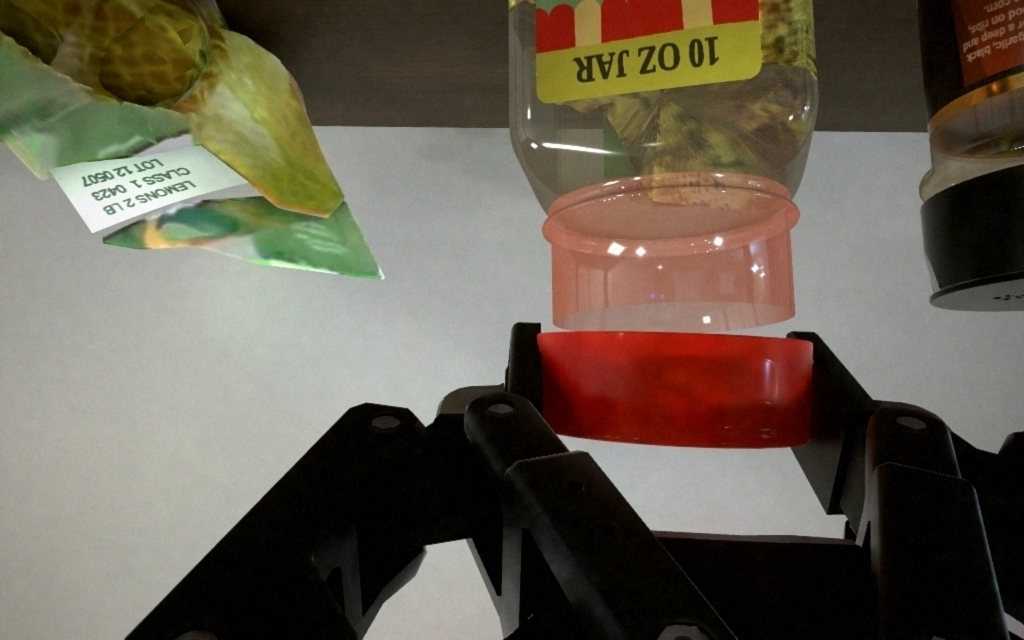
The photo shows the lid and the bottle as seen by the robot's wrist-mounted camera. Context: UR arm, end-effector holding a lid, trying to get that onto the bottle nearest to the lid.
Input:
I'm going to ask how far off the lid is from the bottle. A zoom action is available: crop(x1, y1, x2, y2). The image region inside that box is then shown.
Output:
crop(420, 130, 890, 600)
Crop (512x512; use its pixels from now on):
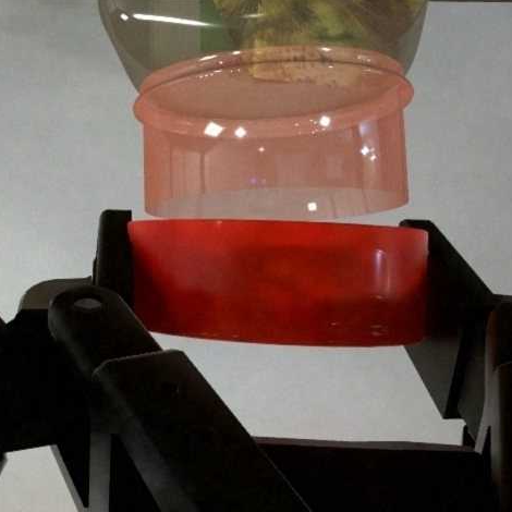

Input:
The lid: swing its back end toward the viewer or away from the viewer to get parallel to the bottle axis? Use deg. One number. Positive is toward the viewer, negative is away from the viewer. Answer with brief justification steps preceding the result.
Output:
If it were straight, the lid would be seen about 84° from end-on
It's seen about 88° from end-on
Its back end leans 88 - 84 = 4° away from the viewer, so its leading end points toward the viewer
So: +4

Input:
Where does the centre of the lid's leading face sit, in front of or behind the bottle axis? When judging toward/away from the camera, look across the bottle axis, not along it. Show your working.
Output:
Leading end at [272, 227], bottle at [268, 111]
Gap along the axis ≈ 21.9 mm
Pushed straight on, it lands at [267, 115]
Its miss has a component of 3.6 px away from the viewer
Scale that way ≈ 1.29 px/mm
Offset = 3.6 / 1.29 = 2.8 mm
So: Behind
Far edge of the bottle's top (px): [269, 141]
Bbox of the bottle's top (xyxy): [132, 69, 414, 141]
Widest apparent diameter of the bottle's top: 282 px
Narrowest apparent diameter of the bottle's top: 70 px
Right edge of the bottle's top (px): [414, 102]
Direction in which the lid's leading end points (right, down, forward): [0.04, -1.00, 0.06]
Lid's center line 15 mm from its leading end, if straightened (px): [275, 306]
